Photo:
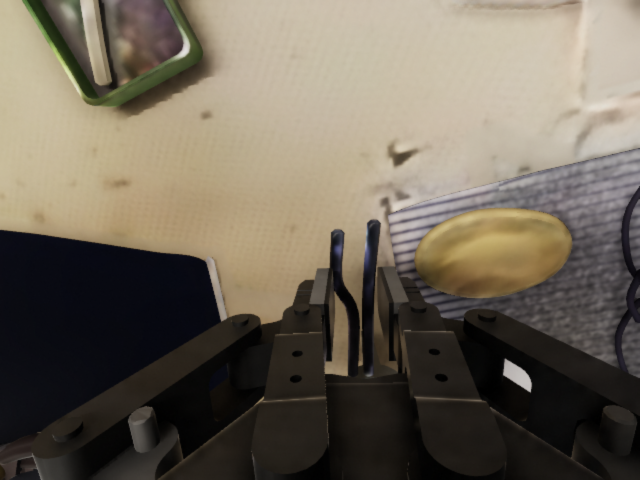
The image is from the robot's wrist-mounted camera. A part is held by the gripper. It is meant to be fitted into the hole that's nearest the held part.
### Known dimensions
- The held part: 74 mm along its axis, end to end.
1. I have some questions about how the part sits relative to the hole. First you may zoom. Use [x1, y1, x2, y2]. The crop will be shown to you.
[260, 280, 400, 420]
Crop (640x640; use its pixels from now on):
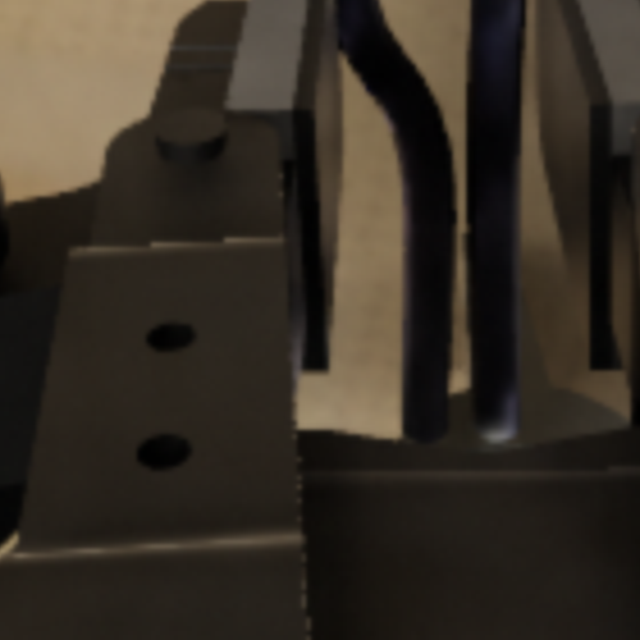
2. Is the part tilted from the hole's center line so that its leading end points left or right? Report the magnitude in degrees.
2° left
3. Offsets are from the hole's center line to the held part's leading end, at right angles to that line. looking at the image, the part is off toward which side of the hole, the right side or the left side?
the left side
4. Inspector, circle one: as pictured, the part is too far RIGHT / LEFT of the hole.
Left
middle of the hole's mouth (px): [525, 465]
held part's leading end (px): [460, 439]
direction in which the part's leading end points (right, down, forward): [0.01, 0.96, 0.29]
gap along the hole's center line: 1.6 mm
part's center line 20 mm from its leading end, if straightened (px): [458, 266]
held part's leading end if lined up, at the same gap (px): [525, 452]
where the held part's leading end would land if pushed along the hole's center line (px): [460, 452]
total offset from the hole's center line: 6.7 mm
